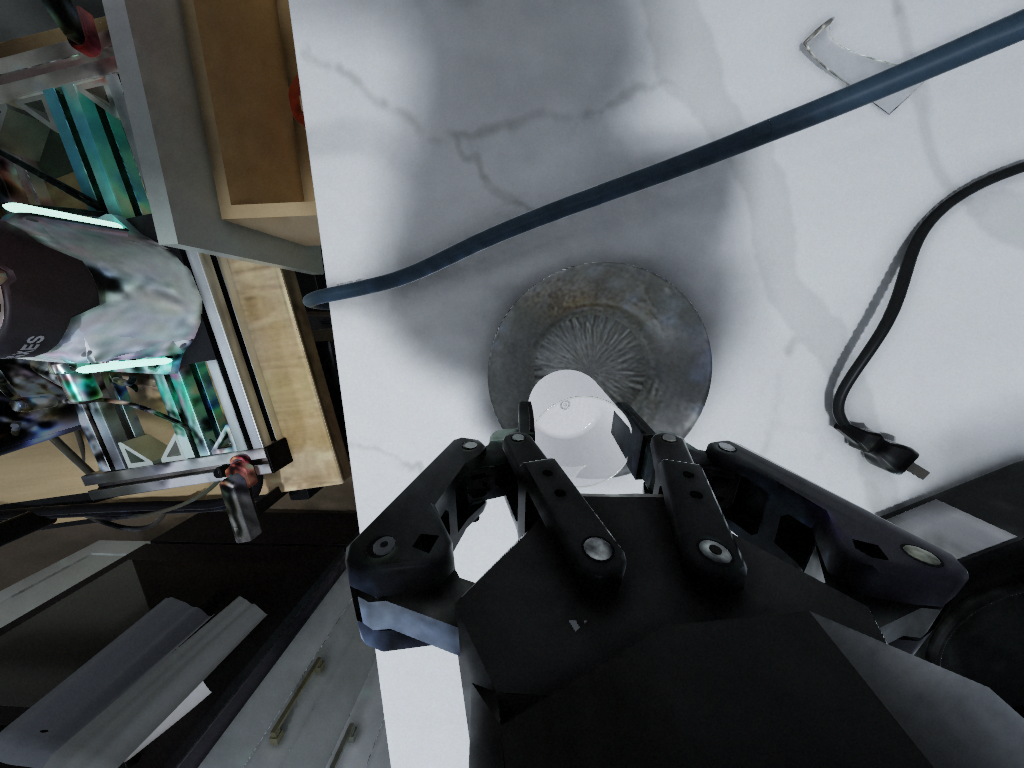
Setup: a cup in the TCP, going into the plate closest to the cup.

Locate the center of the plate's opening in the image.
(596, 378)
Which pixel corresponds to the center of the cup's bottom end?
(564, 404)
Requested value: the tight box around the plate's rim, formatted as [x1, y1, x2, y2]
[489, 264, 708, 476]
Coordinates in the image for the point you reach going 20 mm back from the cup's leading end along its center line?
(570, 418)
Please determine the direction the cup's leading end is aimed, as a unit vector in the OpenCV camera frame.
[0.01, -0.31, 0.95]
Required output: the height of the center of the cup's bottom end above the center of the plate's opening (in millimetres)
5.1
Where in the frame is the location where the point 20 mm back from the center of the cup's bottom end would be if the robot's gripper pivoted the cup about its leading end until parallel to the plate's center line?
(568, 414)
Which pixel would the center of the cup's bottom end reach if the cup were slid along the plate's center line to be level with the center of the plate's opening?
(564, 402)
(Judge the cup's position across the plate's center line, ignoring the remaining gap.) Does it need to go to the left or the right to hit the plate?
right
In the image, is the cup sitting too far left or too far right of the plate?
Left
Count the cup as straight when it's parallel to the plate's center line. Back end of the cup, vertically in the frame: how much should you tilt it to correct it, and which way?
6.4°, up
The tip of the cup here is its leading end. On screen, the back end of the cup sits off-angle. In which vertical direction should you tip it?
Up
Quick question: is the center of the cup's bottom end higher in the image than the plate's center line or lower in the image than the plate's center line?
Lower
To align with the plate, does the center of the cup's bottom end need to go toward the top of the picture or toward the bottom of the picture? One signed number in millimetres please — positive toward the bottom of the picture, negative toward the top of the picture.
-15.1
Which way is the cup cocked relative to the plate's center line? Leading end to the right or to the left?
Left
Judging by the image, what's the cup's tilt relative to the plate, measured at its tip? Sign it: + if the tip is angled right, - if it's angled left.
-3.0°
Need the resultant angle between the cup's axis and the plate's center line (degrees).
7.0
